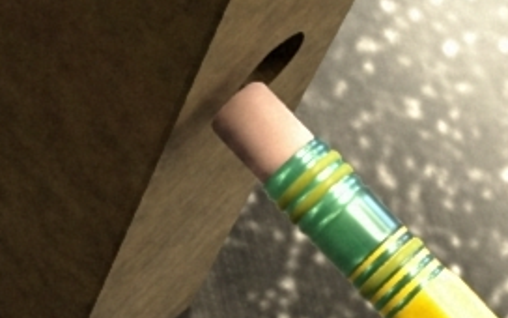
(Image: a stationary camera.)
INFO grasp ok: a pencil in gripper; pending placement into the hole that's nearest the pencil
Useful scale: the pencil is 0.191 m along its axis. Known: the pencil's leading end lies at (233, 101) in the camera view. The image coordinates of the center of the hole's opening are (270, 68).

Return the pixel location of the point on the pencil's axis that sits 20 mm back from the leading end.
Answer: (387, 264)

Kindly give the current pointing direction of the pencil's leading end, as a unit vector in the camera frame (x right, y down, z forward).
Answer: [-0.69, -0.73, 0.01]

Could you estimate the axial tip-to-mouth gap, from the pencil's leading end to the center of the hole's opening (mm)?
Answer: 2 mm

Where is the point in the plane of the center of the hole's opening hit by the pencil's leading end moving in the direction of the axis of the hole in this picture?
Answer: (221, 90)

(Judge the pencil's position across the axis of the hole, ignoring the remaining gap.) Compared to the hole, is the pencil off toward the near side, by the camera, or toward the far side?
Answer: Toward the near side, 8 mm.

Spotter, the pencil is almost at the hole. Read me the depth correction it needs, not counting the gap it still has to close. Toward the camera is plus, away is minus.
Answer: -8 mm

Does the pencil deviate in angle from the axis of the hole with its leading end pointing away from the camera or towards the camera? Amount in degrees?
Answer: towards, 4 degrees

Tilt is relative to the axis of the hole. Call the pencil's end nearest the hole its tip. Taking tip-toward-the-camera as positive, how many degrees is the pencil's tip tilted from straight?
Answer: 4 degrees

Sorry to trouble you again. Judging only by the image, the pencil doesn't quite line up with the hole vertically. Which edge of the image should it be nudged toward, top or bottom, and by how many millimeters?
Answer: Top, 5 mm
